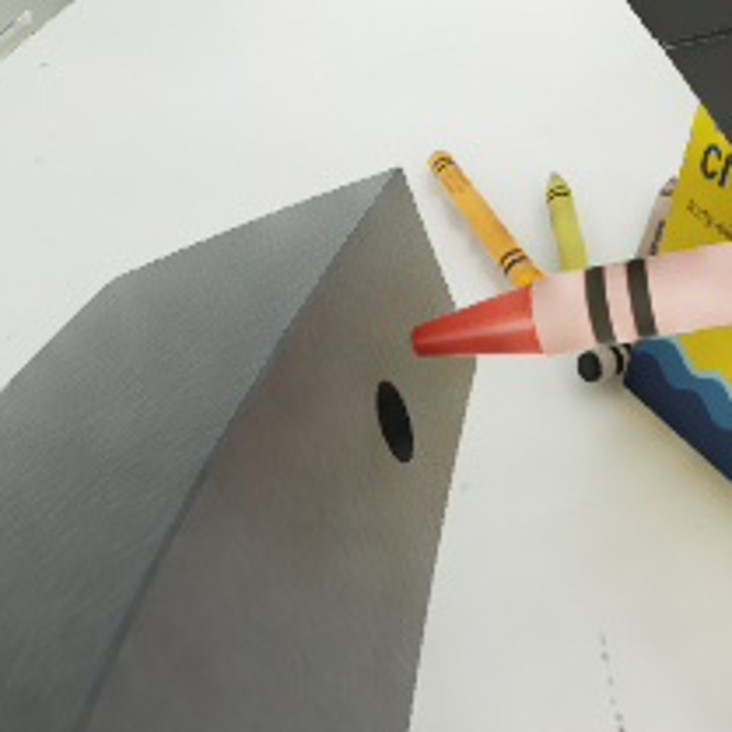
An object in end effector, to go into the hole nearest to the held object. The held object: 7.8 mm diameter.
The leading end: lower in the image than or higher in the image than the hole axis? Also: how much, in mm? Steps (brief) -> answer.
Leading end at x=414, y=342, hole at x=395, y=421
Gap along the axis ≈ 6.2 mm
Pushed straight in, it lands at x=361, y=358
Its miss has a component of 69.7 px toward the top of the picture
Scale that way ≈ 9.6 px/mm
Offset = 69.7 / 9.6 = 7.3 mm
Answer: higher, 7.3 mm
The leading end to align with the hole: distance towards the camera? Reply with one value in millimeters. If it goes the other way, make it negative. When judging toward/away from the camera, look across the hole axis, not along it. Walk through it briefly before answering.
Leading end at x=414, y=342, hole at x=395, y=421
Gap along the axis ≈ 6.2 mm
Pushed straight in, it lands at x=361, y=358
Its miss has a component of 15.3 px nearer to the camera
Scale that way ≈ 3.48 px/mm
Offset = 15.3 / 3.48 = 4.4 mm
Answer: -4.4
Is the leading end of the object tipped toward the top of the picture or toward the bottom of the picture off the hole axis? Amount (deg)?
up, 5°
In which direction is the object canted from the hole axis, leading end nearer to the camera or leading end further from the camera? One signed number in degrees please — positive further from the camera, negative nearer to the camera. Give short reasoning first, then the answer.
If it were straight, the object would be seen about 71° from end-on
It's seen about 72° from end-on
Its tail end leans 72 - 71 = 1° further from the camera, so its leading end points nearer to the camera
Answer: -1
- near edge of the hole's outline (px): x=380, y=427
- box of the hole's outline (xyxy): [376, 380, 413, 463]
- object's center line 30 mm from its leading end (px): x=708, y=286
